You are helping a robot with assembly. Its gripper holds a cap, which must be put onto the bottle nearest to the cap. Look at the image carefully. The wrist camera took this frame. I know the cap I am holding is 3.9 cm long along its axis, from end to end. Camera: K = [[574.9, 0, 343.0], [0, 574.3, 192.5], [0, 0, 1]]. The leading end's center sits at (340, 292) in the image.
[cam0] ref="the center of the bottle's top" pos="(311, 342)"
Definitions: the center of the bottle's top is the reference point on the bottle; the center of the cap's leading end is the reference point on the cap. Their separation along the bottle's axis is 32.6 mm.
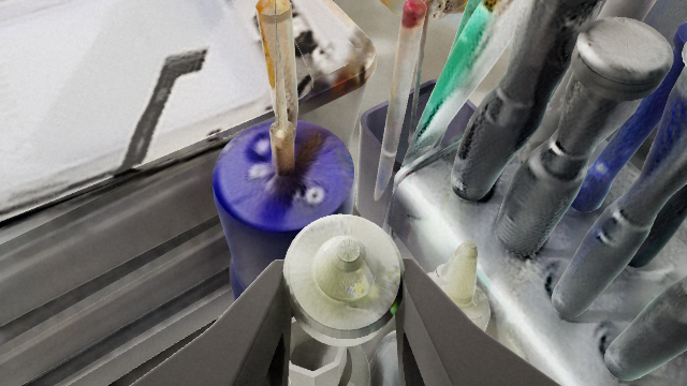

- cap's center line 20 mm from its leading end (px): (342, 273)
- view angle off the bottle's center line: 19.4°
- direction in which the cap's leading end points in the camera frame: [-0.01, 0.34, 0.94]
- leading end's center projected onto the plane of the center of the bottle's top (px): (340, 344)
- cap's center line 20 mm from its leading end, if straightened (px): (341, 248)

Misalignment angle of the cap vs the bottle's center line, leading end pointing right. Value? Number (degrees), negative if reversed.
0.6

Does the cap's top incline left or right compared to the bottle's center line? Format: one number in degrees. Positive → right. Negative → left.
-0.6

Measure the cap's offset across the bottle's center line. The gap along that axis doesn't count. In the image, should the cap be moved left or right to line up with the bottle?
Left

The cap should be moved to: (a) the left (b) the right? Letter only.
a

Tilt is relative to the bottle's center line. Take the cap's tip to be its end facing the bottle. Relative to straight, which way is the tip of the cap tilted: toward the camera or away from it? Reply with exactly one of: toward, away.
away

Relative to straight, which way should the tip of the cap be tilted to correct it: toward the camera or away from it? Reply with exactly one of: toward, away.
toward

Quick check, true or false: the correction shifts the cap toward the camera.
False

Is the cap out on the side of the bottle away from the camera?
No
